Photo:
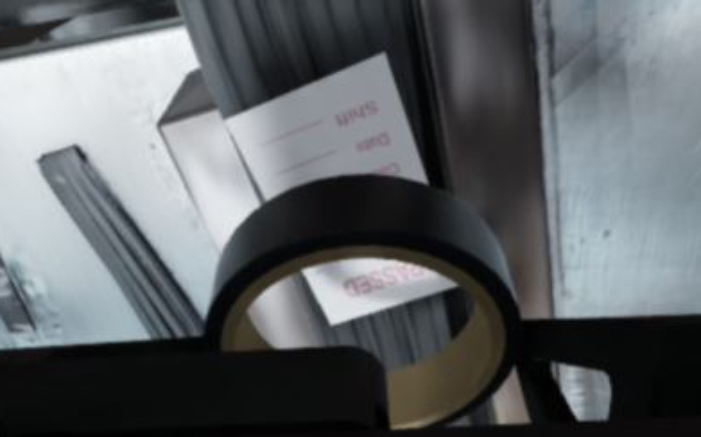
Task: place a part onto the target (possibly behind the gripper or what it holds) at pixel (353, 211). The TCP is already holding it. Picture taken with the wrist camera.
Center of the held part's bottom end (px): [361, 300]
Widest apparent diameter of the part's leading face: 291 px
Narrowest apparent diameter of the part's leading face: 215 px
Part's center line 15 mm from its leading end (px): [362, 338]
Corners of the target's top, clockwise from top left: [222, 121], [385, 51], [462, 285], [330, 327]
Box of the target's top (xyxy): [222, 51, 462, 327]
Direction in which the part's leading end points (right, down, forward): [-0.01, -0.75, 0.66]
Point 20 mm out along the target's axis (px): [353, 238]
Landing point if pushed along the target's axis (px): [360, 215]

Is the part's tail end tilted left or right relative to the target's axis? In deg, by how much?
Right, 1 degree

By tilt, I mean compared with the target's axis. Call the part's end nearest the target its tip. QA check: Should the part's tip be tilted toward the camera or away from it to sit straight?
The tip should be tilted 9° away from the camera.

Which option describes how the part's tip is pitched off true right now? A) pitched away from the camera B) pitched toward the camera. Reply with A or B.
B
